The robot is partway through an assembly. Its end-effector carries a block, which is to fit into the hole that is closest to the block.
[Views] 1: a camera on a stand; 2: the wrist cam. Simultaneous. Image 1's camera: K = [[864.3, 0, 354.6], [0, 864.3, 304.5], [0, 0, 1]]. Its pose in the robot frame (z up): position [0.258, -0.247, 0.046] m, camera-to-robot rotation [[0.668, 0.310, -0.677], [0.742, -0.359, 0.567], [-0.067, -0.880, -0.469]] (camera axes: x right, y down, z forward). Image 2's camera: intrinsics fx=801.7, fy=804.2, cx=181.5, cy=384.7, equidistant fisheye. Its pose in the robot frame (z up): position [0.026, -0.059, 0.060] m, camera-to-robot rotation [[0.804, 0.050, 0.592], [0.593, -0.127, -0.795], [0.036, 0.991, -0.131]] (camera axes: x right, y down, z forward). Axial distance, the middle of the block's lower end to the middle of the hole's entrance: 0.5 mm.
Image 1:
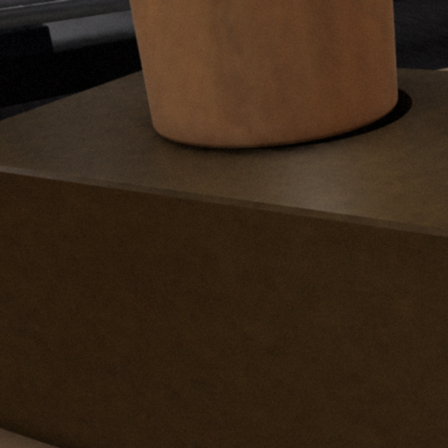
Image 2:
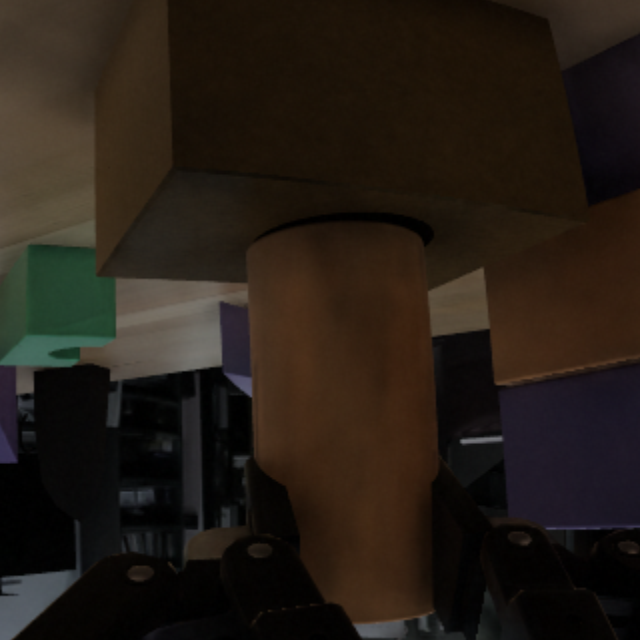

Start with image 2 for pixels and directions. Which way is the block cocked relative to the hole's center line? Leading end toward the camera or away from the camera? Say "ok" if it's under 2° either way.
ok
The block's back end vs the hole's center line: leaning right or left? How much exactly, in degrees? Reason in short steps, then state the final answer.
Leading end at (334, 248)
50 mm back along its center line: (347, 485)
If it were straight, that would be at (350, 485)
The difference has a component of 3.0 px left
At about 4.86 px/mm, that's 3.0 / 4.86 = 0.6 mm
Its back end leans asin(0.6 / 50) = 1° that way, so its leading end points right
Answer: left, 1°
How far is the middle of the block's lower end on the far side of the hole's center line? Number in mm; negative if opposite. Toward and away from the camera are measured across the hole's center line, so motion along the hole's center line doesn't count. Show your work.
Image 2: leading end at (334, 248), hole at (342, 243)
Image 1: leading end at (276, 110), hole at (289, 109)
Let g be the gap along the axis, d the offset away from image 2's camera, and s the offset to the right in image 2
s ≈ -1.8 mm
In image 2 it looks 1.0 mm out along the axis: 0.96 g + 0.29 d = 1.0
In image 1 it looks 0.0 mm out along the axis: 0.97 g - 0.26 d - 0.02 s = 0.0
Solving: g = 0.5 mm, d = 1.9 mm
Answer: 1.9
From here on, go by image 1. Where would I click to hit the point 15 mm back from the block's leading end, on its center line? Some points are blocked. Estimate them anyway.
(264, 10)
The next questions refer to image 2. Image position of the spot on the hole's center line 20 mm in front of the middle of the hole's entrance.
(350, 336)
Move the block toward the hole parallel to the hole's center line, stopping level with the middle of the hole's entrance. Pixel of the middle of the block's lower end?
(334, 246)
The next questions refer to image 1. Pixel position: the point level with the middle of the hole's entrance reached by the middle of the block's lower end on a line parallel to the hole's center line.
(277, 113)
